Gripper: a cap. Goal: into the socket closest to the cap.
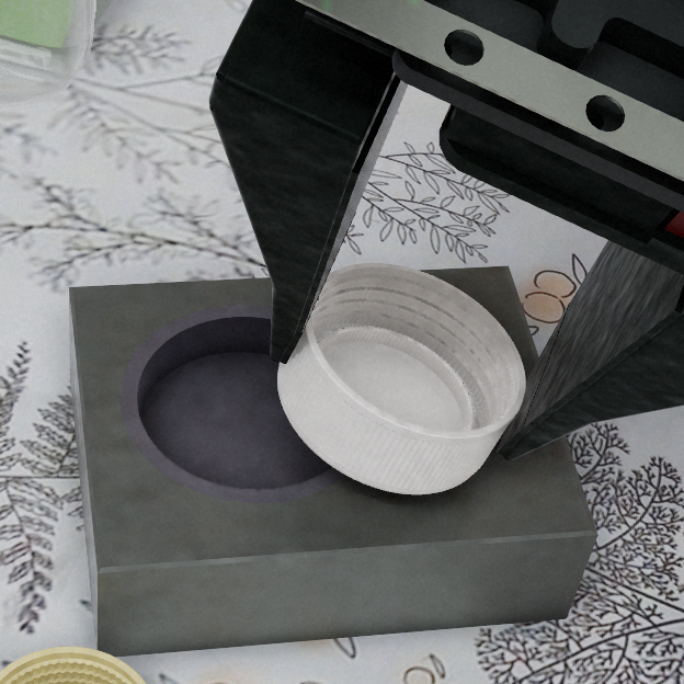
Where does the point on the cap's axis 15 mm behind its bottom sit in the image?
(413, 352)

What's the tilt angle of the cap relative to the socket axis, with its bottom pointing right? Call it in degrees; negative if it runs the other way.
-14

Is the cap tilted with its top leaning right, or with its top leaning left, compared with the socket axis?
right

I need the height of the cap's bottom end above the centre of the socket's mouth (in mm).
7 mm

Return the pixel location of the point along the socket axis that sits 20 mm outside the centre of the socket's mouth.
(259, 323)

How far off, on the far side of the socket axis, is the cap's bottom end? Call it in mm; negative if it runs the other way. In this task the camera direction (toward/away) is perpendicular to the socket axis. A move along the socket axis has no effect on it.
-4

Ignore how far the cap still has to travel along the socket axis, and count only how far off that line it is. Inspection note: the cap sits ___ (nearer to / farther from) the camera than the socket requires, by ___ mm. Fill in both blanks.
Nearer to, 4 mm

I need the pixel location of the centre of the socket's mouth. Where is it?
(251, 399)

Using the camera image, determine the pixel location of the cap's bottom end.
(380, 410)

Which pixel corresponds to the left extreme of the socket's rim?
(139, 382)

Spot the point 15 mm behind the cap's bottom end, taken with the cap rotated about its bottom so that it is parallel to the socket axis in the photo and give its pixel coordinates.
(392, 352)

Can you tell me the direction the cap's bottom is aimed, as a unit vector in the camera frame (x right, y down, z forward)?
[-0.33, 0.66, 0.67]

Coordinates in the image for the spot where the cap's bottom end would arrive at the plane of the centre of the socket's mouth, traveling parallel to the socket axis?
(375, 437)

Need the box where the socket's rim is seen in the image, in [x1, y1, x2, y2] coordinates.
[137, 316, 363, 489]

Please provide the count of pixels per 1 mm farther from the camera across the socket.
4.2

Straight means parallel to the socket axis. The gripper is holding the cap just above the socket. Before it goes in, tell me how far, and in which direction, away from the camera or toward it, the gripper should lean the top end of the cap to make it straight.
5 degrees, toward the camera

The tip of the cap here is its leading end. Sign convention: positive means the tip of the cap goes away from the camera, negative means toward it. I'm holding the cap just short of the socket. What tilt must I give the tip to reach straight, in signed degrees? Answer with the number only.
5
